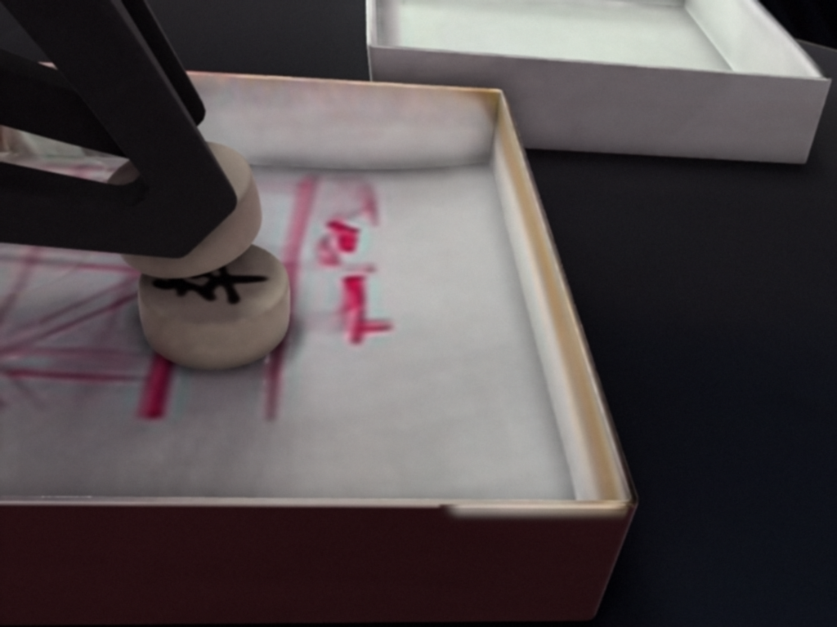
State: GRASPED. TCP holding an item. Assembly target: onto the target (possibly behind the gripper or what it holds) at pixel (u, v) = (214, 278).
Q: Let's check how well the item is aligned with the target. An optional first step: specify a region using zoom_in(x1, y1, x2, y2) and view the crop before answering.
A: zoom_in(10, 10, 380, 380)
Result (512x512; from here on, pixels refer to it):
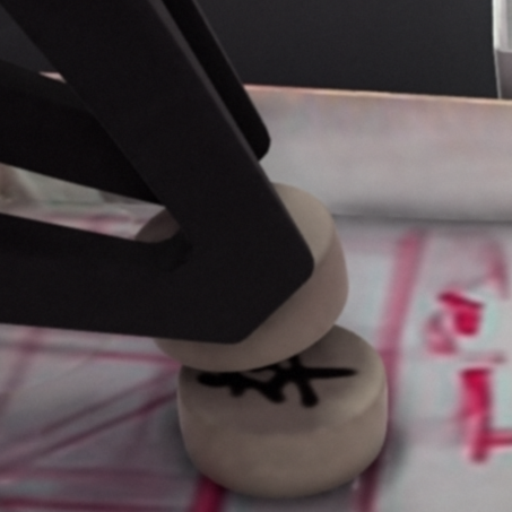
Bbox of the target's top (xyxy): [177, 313, 386, 436]
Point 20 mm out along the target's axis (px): [274, 236]
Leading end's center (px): [250, 304]
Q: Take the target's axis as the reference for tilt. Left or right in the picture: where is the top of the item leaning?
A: Left
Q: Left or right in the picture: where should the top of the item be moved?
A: Right
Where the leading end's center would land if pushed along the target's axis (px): [252, 335]
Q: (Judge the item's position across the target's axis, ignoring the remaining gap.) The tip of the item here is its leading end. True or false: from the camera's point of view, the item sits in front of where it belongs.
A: False
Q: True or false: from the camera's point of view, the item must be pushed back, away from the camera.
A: False
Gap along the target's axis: 4.9 mm
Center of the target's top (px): [282, 371]
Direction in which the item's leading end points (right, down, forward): [0.07, 0.69, 0.72]
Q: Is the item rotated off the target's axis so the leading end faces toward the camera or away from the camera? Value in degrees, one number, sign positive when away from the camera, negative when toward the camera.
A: 5
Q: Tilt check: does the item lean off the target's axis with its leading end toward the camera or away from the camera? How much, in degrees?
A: 5 degrees away
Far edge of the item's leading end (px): [245, 244]
